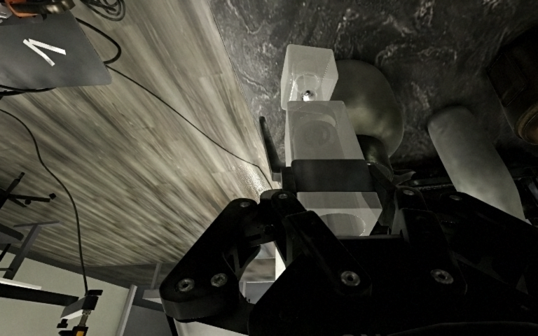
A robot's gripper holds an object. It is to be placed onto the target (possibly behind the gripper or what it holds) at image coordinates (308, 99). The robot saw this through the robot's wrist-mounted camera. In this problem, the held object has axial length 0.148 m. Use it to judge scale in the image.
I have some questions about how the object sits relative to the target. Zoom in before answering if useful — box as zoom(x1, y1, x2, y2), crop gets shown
zoom(280, 80, 380, 180)
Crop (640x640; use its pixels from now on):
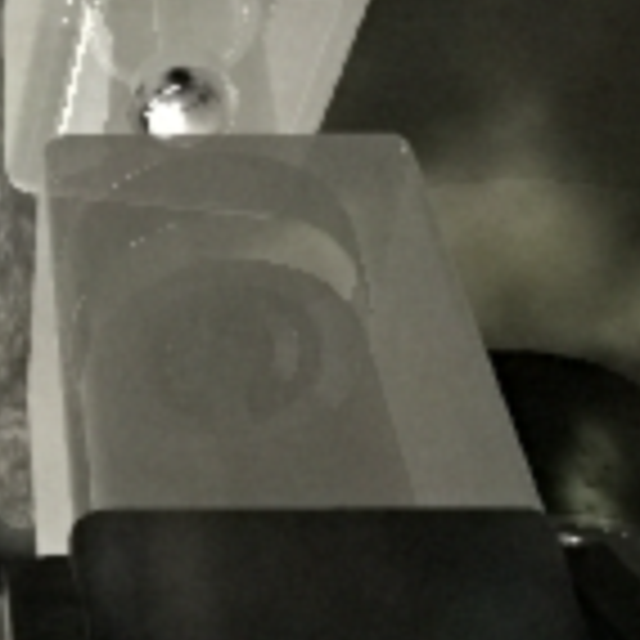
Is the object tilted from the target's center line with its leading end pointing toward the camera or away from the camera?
away
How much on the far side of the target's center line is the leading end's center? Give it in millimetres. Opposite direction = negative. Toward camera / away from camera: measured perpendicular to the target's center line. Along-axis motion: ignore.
0
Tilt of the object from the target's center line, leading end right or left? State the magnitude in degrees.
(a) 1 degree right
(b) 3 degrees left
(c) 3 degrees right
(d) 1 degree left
b
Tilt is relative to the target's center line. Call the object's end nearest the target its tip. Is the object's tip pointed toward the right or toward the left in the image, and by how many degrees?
Toward the left, 3°
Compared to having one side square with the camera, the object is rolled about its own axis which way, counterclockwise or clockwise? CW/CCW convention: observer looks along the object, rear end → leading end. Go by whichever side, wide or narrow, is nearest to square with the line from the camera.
clockwise
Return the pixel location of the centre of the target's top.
[183, 123]
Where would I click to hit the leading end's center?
[205, 280]
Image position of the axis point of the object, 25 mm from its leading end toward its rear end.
[228, 400]
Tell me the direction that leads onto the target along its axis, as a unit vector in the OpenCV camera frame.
[0.02, -0.81, 0.58]
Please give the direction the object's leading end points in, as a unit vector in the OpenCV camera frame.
[0.00, -0.73, 0.68]
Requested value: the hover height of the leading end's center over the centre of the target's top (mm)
34
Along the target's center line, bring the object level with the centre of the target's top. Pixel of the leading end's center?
[188, 120]
